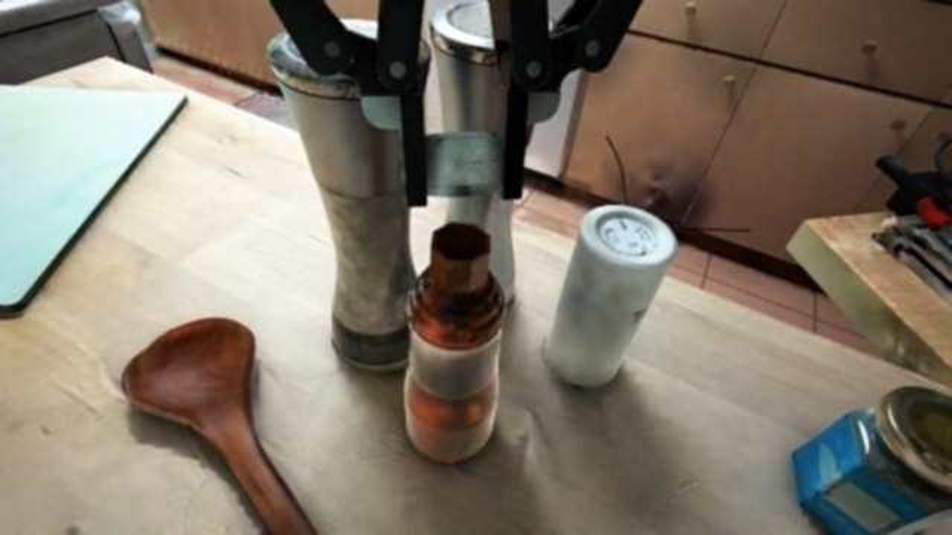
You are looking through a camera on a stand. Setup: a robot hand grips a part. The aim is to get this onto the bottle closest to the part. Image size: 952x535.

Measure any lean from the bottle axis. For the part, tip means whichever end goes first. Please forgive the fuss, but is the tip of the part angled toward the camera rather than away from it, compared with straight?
Yes
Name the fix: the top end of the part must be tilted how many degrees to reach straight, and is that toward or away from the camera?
28 degrees toward the camera
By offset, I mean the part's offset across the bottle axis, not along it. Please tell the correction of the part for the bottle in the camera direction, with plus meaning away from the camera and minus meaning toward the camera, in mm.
-4 mm
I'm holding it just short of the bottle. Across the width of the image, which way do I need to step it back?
To the right.
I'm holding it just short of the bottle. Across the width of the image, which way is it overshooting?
To the left.
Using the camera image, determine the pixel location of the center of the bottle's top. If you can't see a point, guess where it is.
(461, 241)
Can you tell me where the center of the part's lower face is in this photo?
(462, 191)
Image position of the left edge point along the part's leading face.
(421, 192)
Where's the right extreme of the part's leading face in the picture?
(503, 190)
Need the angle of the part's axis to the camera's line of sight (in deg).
82°
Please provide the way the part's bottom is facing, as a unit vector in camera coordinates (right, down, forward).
[0.02, 0.95, 0.30]
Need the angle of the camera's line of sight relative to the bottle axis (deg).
48°
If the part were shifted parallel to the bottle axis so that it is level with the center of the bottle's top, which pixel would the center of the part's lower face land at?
(459, 233)
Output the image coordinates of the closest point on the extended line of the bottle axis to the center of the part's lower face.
(464, 198)
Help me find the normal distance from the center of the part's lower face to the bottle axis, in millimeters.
4 mm
